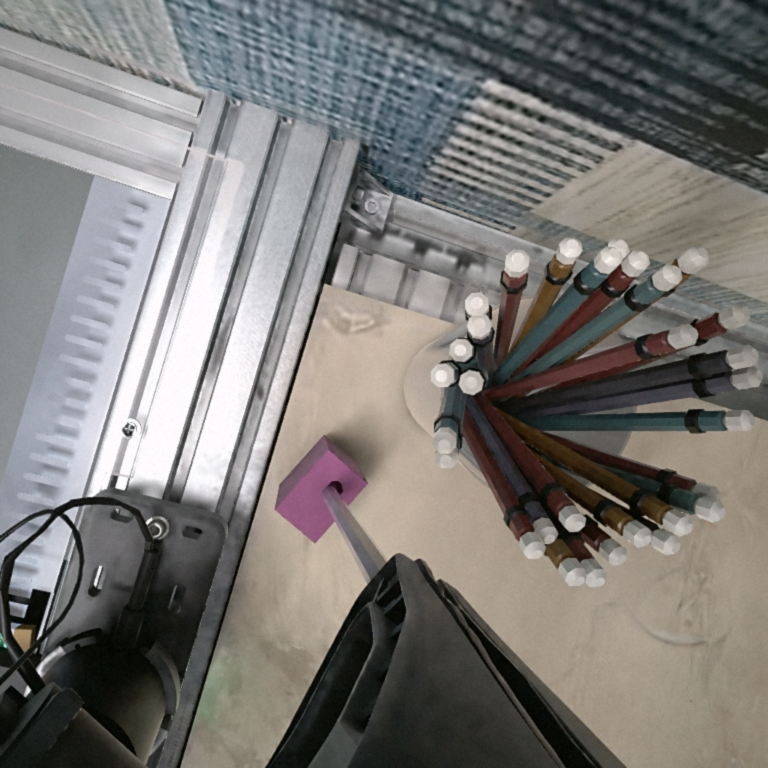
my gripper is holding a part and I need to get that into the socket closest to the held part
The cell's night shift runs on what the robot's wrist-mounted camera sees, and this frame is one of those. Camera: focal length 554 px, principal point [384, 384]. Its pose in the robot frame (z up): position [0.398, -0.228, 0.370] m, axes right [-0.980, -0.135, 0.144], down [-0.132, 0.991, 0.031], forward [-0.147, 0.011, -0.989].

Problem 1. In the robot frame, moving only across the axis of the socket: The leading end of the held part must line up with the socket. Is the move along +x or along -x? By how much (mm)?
3 mm -x

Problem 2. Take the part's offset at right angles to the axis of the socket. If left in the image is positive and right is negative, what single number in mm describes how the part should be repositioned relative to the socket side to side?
-3 mm

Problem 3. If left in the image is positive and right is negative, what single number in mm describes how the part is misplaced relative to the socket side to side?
+3 mm

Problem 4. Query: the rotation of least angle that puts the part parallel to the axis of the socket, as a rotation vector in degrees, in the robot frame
[-5, 2, 0]

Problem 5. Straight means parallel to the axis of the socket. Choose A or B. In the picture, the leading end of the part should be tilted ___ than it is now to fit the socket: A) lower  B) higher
B

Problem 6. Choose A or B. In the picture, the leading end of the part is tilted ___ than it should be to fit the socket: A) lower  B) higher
A

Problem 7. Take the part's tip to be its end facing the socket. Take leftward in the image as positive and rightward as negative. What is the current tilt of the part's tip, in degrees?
2°

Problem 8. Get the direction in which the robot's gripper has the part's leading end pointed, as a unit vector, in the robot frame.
[0.03, 0.09, -1.00]

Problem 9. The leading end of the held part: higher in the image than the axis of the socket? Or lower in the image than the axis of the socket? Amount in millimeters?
1 mm lower

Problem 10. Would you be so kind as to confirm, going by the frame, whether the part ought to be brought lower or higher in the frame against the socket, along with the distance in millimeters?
Higher, 1 mm

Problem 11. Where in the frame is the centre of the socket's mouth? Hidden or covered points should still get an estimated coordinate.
[335, 488]

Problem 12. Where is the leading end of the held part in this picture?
[328, 493]

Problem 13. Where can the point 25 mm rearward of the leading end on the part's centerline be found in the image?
[334, 501]

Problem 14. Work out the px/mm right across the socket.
2.1

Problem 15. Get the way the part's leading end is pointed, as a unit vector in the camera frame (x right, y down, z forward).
[-0.19, 0.05, 0.98]

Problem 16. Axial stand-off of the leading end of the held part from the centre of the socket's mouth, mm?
Can't tell exactly when looking along the axis: roughly 0 to 25 mm. A side view would settle it.

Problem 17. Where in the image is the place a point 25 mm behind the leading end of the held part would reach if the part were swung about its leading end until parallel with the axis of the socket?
[331, 506]

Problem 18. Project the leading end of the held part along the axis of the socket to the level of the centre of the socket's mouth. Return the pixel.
[328, 491]

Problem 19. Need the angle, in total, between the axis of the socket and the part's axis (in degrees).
5
